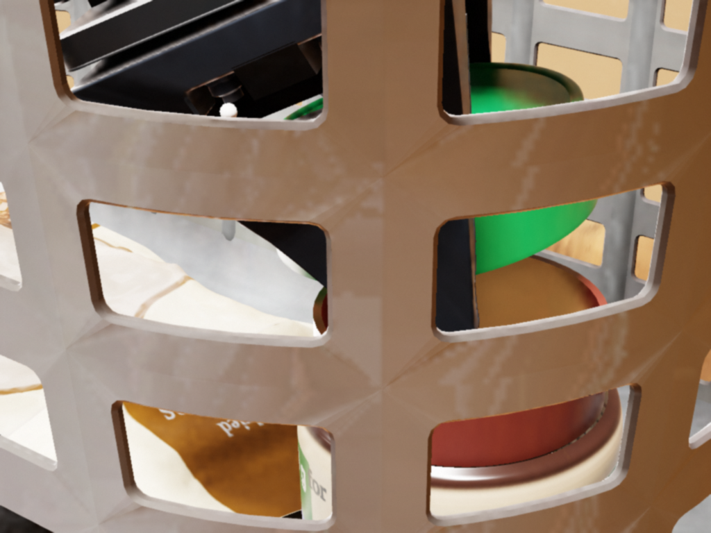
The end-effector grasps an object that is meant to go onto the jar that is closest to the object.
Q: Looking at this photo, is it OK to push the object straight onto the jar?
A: Not yet. Tilt the object's back end 10 deg to the right, pivoting on its bottom. Shift the object 5 mm to the right and 16 mm toward the viewer. Then slide it straight on.
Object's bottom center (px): [435, 212]
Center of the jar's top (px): [460, 307]
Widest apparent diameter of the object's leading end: 328 px
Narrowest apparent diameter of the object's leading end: 129 px
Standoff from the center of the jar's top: 14 mm
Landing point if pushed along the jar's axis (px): [435, 271]
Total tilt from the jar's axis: 10 deg
